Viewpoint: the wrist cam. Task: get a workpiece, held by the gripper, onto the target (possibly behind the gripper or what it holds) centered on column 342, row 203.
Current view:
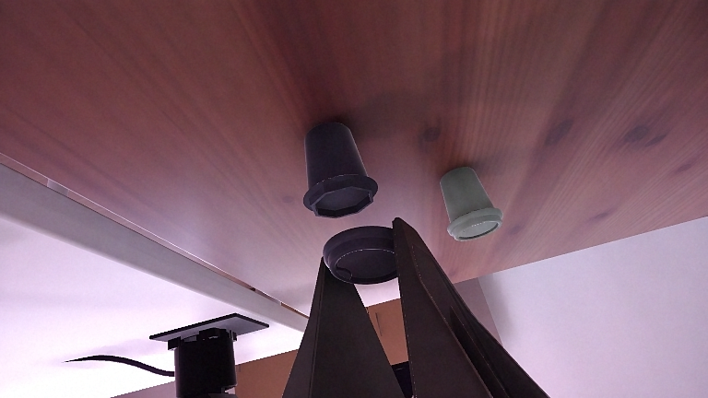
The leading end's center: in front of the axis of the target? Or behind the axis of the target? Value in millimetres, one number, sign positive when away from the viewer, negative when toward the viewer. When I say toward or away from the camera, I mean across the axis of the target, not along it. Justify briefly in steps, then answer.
Leading end at [367, 251], target at [342, 203]
Gap along the axis ≈ 29.5 mm
Pushed straight on, it lands at [352, 188]
Its miss has a component of 13.0 px toward the viewer
Scale that way ≈ 1.03 px/mm
Offset = 13.0 / 1.03 = 12.6 mm
Answer: -12.6
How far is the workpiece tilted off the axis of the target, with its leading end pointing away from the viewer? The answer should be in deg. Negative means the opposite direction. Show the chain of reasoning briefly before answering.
Leading end at [367, 251]
10 mm back along its center line: [369, 273]
If it were straight, that would be at [373, 275]
The difference has a component of 1.5 px toward the viewer
At about 0.72 px/mm, that's 1.5 / 0.72 = 2.1 mm
Its back end leans asin(2.1 / 10) = 12° that way, so its leading end points away from the viewer
Answer: 12
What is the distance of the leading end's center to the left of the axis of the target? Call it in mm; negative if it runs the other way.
-5.9
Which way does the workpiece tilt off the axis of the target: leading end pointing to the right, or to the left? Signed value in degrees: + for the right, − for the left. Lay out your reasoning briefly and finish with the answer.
Leading end at [367, 251]
10 mm back along its center line: [369, 273]
If it were straight, that would be at [373, 275]
The difference has a component of 3.9 px to the left
At about 2.59 px/mm, that's 3.9 / 2.59 = 1.5 mm
Its back end leans asin(1.5 / 10) = 9° that way, so its leading end points to the right
Answer: 9
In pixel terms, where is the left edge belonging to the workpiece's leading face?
[323, 255]
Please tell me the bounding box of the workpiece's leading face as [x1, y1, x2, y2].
[322, 225, 413, 272]
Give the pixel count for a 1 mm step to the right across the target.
2.2
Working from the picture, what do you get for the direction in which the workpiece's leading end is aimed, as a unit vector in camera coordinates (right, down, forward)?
[-0.04, -0.78, 0.62]
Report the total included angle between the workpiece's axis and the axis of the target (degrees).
15 degrees
